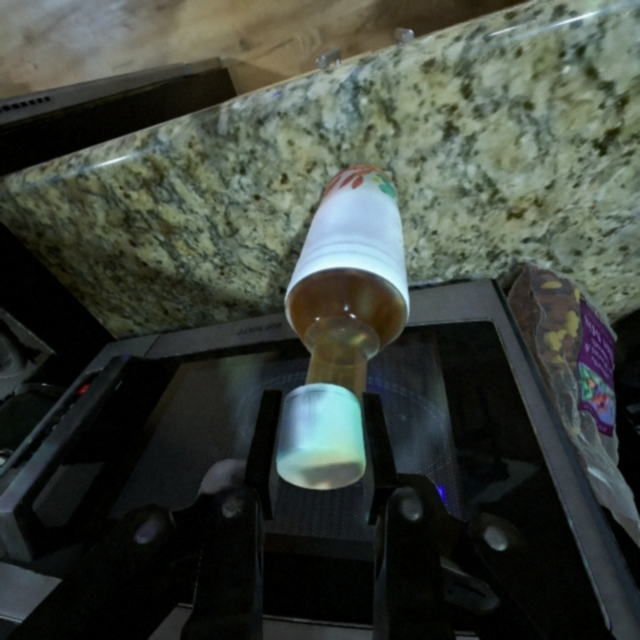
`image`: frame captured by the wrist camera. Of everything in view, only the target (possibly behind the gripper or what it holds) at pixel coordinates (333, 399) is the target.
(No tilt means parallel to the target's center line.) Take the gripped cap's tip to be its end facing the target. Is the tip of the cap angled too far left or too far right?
Too far left

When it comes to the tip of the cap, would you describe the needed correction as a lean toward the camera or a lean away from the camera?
Toward

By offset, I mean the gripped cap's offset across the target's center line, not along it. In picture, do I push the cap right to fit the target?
Yes

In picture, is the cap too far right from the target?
No

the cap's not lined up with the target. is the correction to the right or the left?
to the right
